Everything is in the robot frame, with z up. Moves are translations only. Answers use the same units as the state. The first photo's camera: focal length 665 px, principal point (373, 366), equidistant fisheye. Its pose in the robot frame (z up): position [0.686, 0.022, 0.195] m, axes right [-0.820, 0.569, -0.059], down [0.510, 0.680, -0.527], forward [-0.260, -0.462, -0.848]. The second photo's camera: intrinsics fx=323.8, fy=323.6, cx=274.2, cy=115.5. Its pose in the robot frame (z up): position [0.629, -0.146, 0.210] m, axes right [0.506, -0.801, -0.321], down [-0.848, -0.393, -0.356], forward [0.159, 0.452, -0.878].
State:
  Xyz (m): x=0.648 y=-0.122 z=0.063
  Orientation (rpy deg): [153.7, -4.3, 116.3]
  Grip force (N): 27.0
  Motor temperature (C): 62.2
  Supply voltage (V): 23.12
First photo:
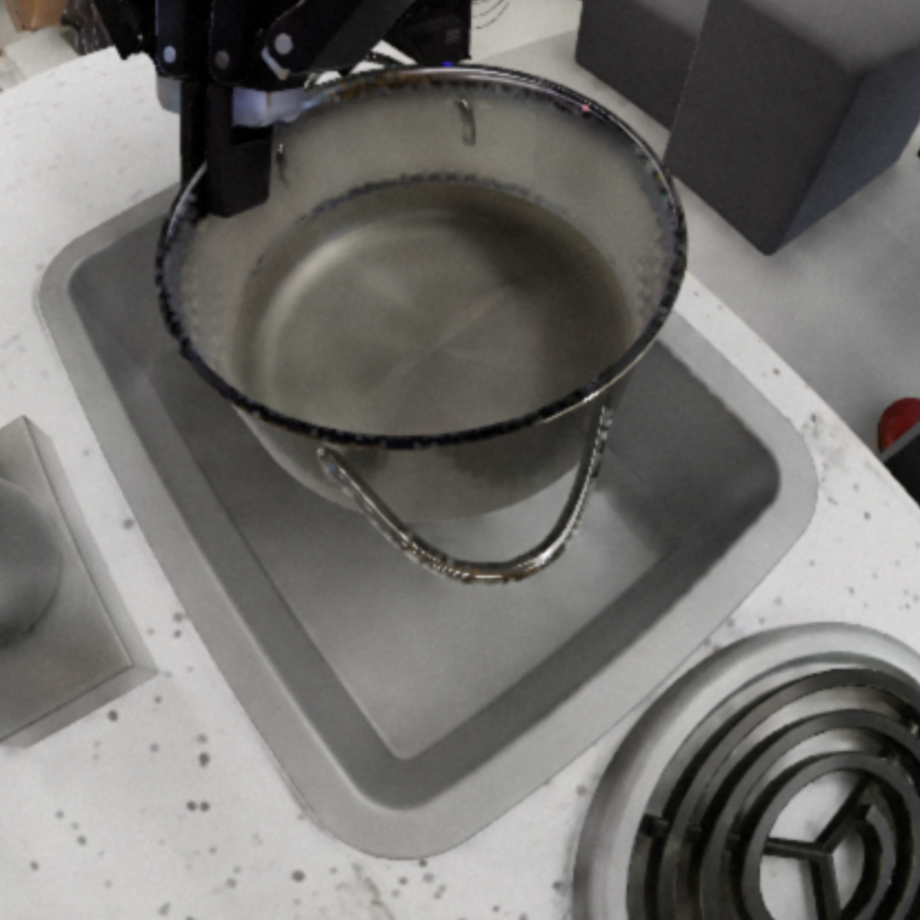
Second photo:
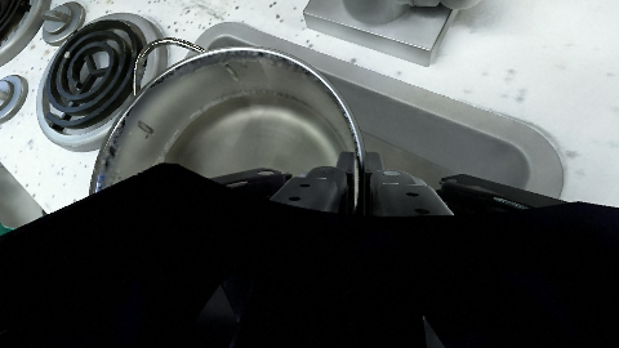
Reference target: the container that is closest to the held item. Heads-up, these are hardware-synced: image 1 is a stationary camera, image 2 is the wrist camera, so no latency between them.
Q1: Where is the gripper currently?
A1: x=0.648 y=-0.122 z=0.063
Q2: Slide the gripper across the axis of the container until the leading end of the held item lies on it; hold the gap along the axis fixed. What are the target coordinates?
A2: x=0.660 y=-0.130 z=0.063
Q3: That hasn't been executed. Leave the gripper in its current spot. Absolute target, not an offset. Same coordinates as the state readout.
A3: x=0.648 y=-0.122 z=0.063
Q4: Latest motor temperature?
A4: 62.2 C
